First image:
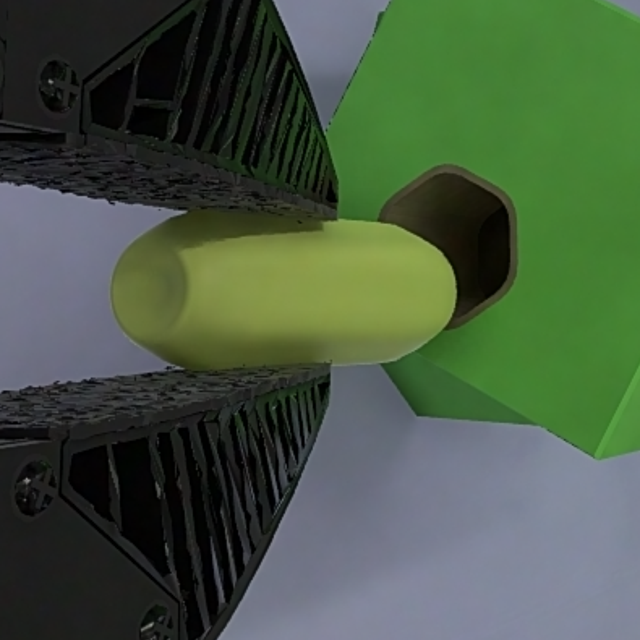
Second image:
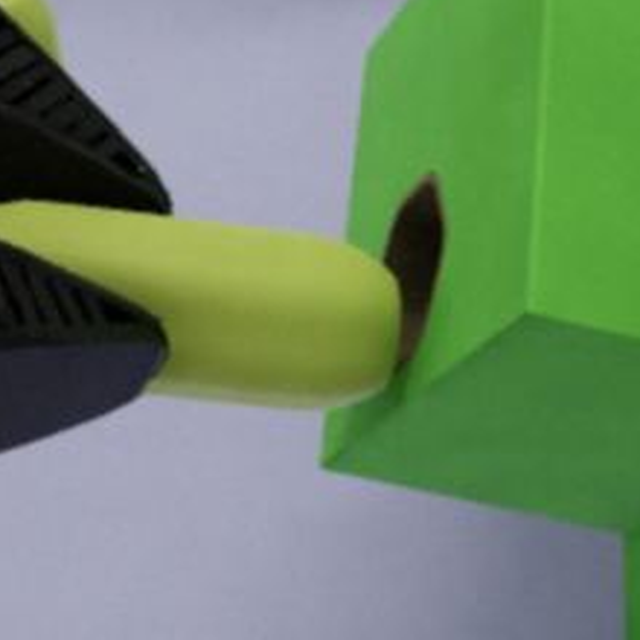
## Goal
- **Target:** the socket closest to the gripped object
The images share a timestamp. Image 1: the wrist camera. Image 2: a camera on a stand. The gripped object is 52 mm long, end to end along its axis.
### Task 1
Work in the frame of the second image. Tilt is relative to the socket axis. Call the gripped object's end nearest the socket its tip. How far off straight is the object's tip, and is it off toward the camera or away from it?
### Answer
5°, toward the camera
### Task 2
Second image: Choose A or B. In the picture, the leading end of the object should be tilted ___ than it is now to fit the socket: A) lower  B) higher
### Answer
A
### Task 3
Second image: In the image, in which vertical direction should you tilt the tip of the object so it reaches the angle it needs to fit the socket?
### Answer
Down
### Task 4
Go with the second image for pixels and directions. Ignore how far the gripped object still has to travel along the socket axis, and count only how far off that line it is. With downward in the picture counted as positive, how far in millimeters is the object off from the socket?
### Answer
+7.0 mm
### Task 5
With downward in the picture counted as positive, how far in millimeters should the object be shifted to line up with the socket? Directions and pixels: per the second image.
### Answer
-7.0 mm
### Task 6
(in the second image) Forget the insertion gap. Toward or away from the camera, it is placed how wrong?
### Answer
Too much toward the camera
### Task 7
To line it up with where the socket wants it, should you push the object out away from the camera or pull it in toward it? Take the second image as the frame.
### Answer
Push out
